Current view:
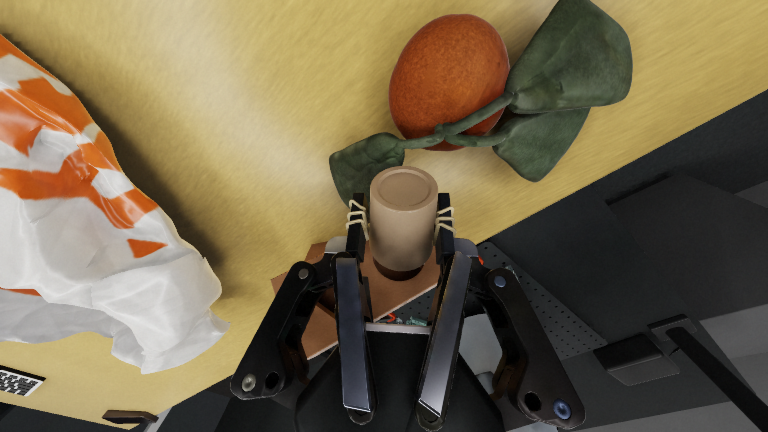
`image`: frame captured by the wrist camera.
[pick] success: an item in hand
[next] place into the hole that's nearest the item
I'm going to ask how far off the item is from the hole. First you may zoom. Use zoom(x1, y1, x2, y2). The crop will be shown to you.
zoom(260, 130, 440, 310)
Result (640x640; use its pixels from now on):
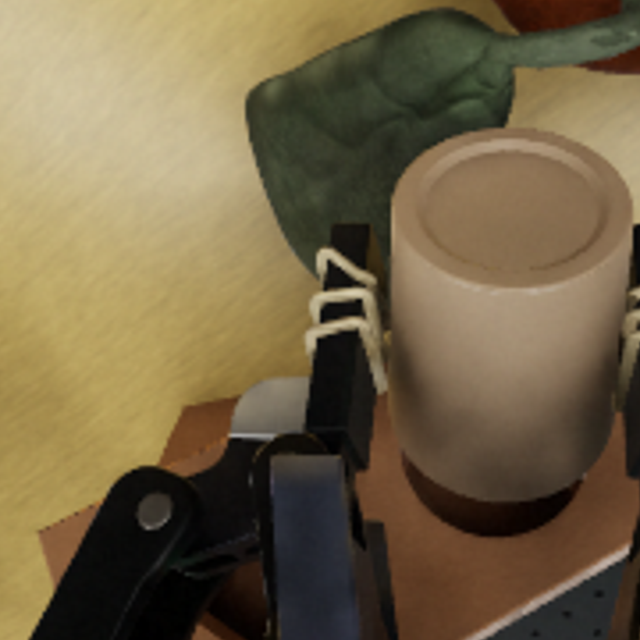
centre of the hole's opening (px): x=494, y=440
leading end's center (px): x=500, y=399
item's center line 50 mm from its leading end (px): x=510, y=218
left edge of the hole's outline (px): x=401, y=426
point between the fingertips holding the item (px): x=505, y=244
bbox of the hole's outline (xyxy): [400, 353, 589, 537]
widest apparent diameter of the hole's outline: 190 px
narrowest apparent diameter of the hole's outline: 183 px
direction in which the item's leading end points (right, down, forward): [0.03, 0.64, 0.76]
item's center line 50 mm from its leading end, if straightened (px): x=516, y=286
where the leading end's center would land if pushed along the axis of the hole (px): x=494, y=448
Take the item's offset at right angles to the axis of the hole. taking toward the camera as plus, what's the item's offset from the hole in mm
+1.9 mm
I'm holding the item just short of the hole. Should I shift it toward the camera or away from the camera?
I should shift it away from the camera.
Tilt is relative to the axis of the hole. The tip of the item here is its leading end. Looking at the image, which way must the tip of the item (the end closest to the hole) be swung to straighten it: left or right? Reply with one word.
left
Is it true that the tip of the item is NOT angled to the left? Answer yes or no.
yes
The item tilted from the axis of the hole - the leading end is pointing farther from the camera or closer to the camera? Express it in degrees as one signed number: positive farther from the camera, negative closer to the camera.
-14.2
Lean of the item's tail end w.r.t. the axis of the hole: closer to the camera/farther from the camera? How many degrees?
farther, 14.2 degrees
